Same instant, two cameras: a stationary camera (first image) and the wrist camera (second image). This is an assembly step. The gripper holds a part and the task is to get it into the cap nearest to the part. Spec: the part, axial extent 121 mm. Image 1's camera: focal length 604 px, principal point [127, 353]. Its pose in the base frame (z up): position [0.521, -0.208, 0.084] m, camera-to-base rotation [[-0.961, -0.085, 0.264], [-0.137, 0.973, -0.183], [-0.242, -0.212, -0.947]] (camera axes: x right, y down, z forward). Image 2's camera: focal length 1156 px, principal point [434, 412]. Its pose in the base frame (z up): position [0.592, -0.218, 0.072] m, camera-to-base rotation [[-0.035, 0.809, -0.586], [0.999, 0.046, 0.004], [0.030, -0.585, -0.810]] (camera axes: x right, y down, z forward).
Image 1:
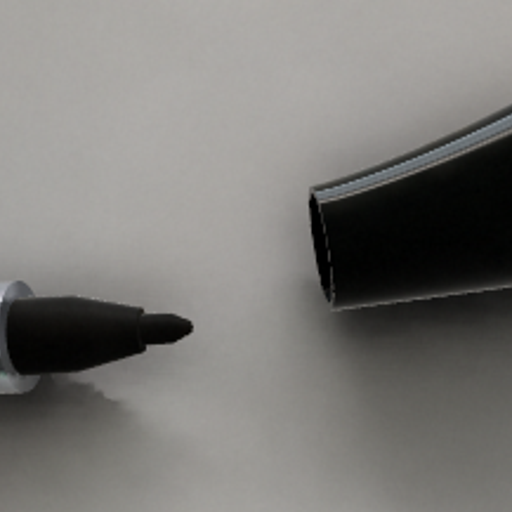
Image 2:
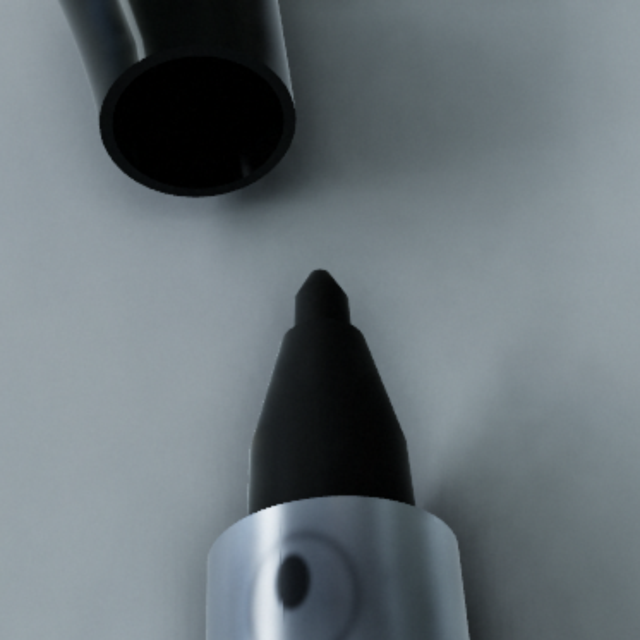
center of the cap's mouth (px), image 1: [320, 249]
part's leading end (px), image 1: [193, 326]
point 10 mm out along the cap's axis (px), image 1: [240, 265]
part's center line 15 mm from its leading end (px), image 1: [83, 333]
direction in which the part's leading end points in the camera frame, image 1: [0.97, -0.05, -0.25]
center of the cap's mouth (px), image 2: [199, 125]
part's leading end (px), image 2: [319, 273]
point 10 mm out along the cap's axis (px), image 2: [214, 213]
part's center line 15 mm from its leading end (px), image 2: [328, 442]
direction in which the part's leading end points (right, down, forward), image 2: [-0.10, -0.82, 0.57]
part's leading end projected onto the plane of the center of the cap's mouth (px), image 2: [284, 118]
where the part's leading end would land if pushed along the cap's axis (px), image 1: [331, 301]
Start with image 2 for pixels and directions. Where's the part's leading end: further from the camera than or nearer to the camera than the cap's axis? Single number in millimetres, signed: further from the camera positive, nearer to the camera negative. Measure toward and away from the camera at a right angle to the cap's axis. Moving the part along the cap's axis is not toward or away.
0.7
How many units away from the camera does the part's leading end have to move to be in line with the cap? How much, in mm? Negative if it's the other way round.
-0.7
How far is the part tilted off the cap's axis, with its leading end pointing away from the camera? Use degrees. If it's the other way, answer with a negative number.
0
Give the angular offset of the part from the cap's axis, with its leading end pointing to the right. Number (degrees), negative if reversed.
7
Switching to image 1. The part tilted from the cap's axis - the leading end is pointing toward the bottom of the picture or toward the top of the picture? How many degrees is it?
7° down
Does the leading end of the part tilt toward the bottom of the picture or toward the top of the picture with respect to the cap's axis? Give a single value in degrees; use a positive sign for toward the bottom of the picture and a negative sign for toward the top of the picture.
7
